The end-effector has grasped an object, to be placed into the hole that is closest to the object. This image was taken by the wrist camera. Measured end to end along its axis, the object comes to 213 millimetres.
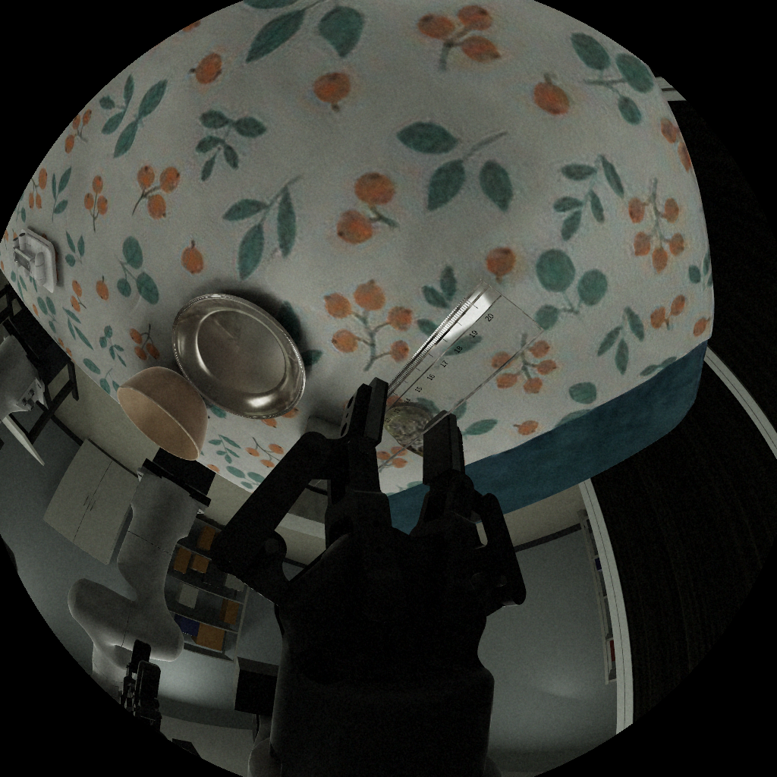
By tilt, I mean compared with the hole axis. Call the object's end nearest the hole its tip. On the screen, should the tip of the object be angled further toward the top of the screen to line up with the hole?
No
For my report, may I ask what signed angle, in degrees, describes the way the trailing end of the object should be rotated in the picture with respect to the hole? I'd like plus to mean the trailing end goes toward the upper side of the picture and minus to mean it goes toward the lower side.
+4°
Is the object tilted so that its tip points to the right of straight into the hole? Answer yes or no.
no
